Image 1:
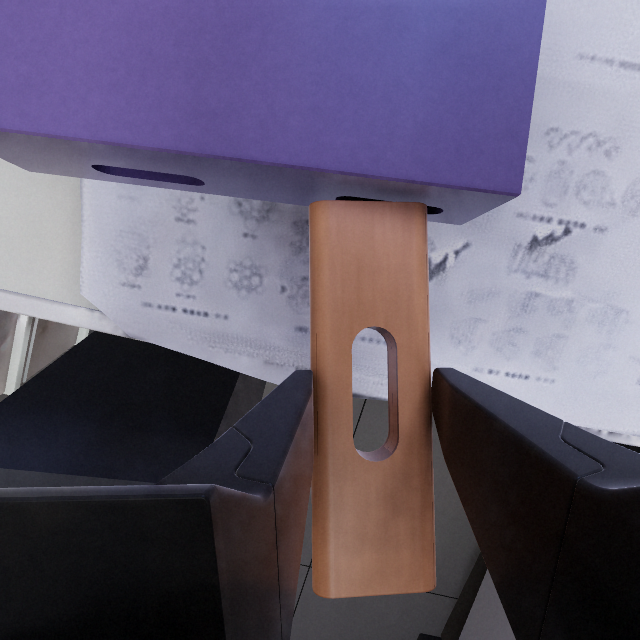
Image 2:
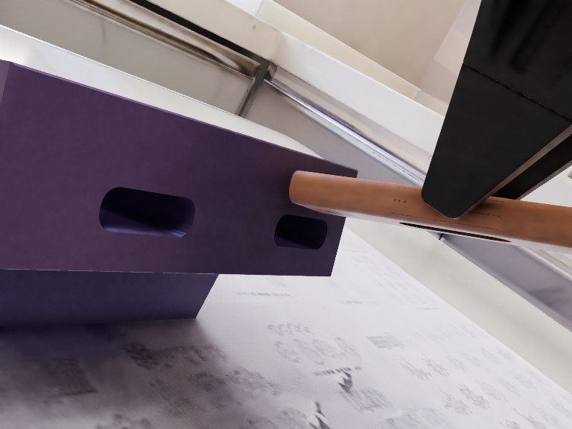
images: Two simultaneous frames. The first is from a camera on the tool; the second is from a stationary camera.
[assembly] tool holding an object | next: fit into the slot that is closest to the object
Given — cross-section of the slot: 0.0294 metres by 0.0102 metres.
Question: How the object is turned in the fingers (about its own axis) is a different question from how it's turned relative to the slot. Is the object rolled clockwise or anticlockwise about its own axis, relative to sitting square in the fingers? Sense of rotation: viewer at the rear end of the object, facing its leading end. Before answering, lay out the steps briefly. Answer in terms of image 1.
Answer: Across its leading end, its midline runs from [309, 206] to [424, 208]
Square in the fingers, that would run from [309, 207] to [426, 206]
So it's rolled about 5° clockwise
So: clockwise
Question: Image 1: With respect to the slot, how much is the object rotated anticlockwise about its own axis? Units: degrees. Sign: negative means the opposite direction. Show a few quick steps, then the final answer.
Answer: Across its leading end, its midline runs from [309, 206] to [424, 208]
Matched to the slot, that would run from [309, 207] to [426, 207]
So it's rolled about 4° clockwise
So: -4
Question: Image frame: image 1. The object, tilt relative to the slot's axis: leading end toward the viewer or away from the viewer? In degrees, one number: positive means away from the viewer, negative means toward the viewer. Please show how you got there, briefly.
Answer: If it were straight, the object would be seen about 78° from end-on
It's seen about 73° from end-on
Its rear end leans 78 - 73 = 5° toward the viewer, so its leading end points away from the viewer
So: 5
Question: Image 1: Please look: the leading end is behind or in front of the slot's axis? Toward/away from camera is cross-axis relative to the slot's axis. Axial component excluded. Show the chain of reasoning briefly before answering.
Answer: Image 1: leading end at [367, 207], slot at [389, 205]
Image 2: leading end at [310, 192], slot at [302, 232]
Let g be the gap along the axis, d the offset away from image 1's camera, and s the offset to the right in image 1
s ≈ -5.3 mm
In image 1 it looks 0.8 mm out along the axis: 0.98 g + 0.22 d = 0.8
In image 2 it looks -12.4 mm across the axis (down is positive): 0.97 d - 0.22 s = -12.4
Solving: g = 4.0 mm, d = -14.0 mm
So: in front
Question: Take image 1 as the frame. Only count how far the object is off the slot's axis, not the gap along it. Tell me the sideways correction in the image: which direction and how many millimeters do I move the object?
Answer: Right, 5.3 mm
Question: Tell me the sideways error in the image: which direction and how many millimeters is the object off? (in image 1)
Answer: Left, 5.3 mm
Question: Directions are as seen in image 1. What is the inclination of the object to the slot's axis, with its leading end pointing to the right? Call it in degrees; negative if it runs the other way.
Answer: -8
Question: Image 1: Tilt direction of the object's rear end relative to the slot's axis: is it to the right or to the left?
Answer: right
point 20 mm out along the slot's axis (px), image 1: [380, 278]
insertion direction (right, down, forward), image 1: [0.12, -0.99, -0.04]
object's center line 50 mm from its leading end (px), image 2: [476, 217]
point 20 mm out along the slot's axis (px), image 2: [355, 249]
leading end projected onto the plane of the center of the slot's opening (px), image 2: [300, 189]
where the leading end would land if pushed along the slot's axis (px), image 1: [369, 190]
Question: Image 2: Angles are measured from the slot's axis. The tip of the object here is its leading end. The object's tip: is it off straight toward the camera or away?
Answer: Toward, by 7°.
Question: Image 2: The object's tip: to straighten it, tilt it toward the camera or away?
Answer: Away, by 7°.
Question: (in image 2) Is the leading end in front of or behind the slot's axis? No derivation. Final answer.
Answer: in front
